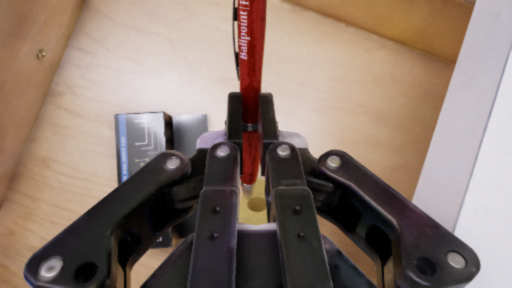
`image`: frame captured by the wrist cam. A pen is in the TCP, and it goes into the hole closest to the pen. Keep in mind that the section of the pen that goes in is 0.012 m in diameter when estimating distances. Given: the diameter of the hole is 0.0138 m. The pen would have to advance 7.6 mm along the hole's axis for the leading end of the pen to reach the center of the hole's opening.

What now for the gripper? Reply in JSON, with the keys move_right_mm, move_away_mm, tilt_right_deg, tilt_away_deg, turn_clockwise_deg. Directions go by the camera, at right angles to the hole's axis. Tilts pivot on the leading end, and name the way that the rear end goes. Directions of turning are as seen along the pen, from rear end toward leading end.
{"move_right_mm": 5.9, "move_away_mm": 2.8, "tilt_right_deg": -1, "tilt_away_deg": 2, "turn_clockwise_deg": 0}
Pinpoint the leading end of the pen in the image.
(248,198)
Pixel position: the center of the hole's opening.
(257,204)
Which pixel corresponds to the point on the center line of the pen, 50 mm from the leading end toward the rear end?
(249,129)
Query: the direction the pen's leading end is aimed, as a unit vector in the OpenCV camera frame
[-0.03, 0.83, 0.56]
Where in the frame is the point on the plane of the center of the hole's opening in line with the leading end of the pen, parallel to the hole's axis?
(248,207)
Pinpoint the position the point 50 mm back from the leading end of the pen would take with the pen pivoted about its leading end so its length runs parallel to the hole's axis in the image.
(248,127)
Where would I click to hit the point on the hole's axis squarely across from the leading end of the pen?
(257,195)
